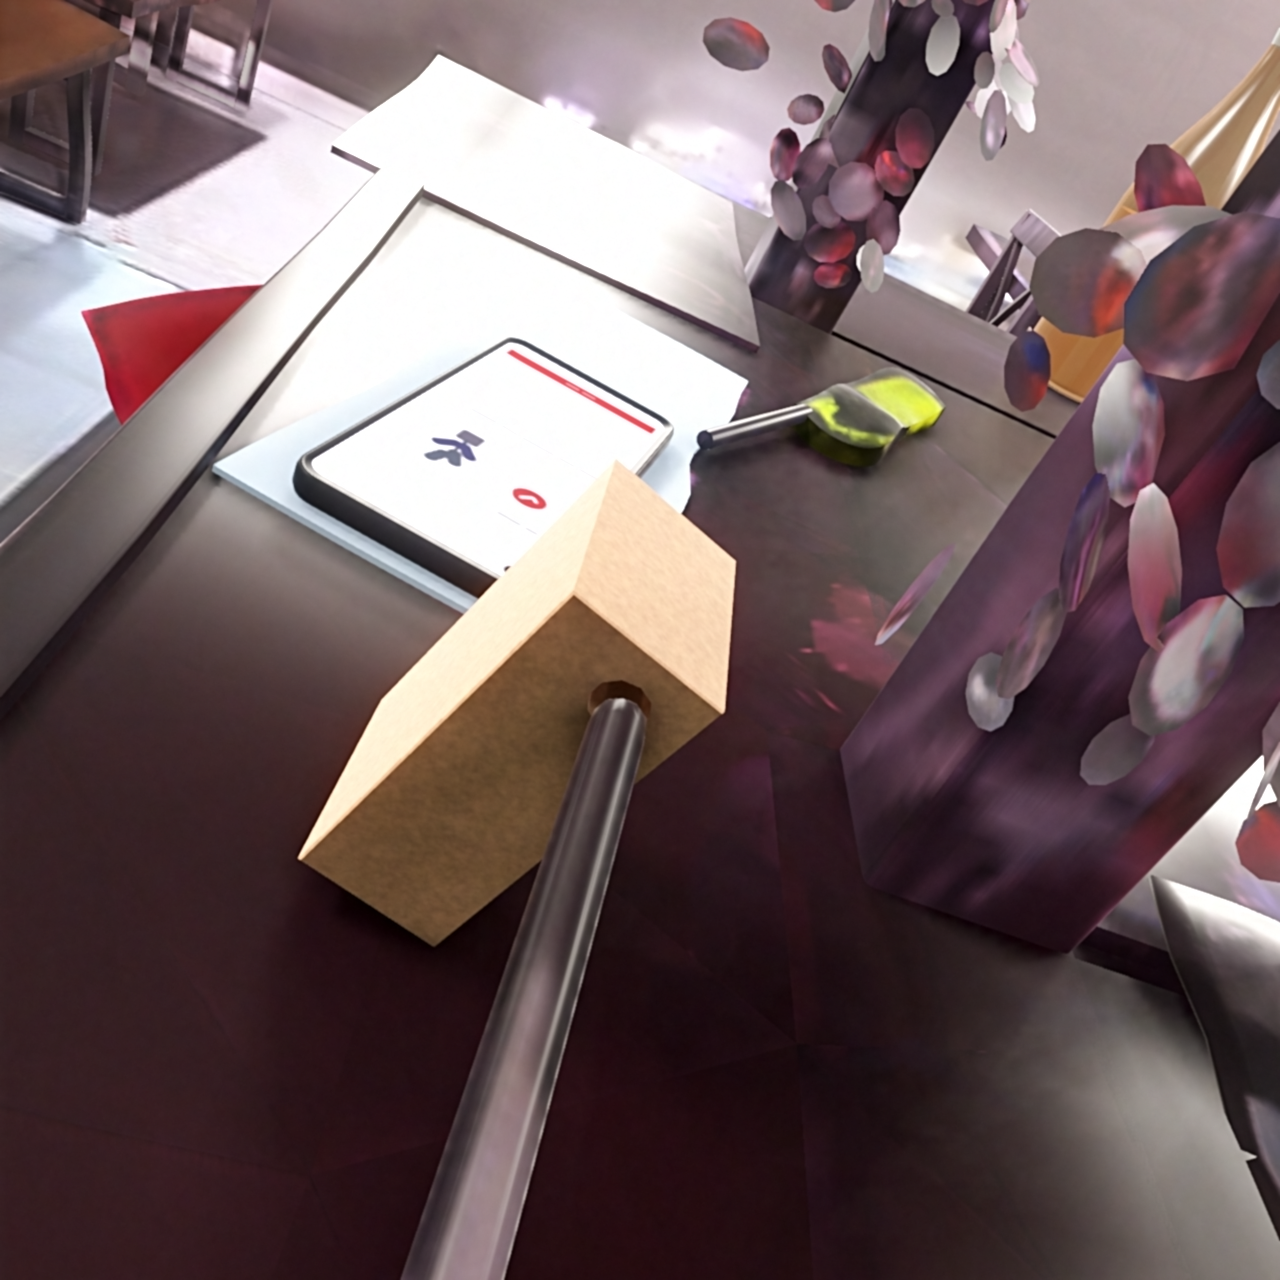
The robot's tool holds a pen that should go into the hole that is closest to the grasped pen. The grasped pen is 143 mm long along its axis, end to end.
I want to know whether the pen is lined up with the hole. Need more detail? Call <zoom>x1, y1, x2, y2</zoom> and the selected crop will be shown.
<zoom>490, 630, 740, 880</zoom>
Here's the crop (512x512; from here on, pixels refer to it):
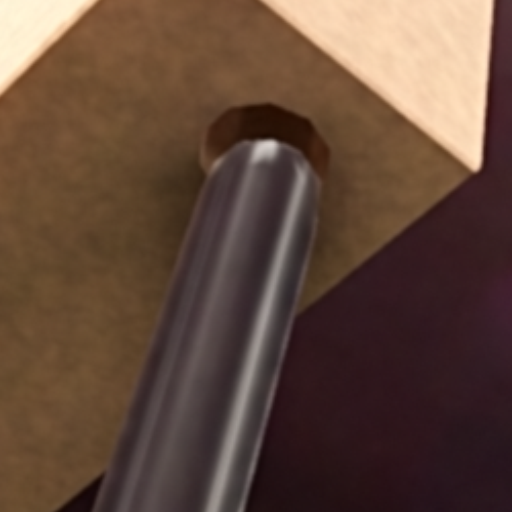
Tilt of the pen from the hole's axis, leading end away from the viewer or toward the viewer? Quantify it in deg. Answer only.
2° toward
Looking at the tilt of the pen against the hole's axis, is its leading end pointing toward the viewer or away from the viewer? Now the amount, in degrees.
2° toward
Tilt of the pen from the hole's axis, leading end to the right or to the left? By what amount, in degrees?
3° right
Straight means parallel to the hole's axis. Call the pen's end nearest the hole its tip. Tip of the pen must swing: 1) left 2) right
1
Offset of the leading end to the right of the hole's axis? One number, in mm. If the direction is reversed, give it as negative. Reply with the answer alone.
0.6
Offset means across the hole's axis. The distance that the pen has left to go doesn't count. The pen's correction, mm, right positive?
-0.6 mm
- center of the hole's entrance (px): (264, 157)
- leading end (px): (269, 176)
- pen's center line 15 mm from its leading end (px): (228, 310)
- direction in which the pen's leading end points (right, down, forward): [0.17, -0.56, 0.81]
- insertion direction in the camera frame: [0.11, -0.54, 0.84]
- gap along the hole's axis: 2.1 mm
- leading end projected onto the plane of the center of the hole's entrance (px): (272, 159)
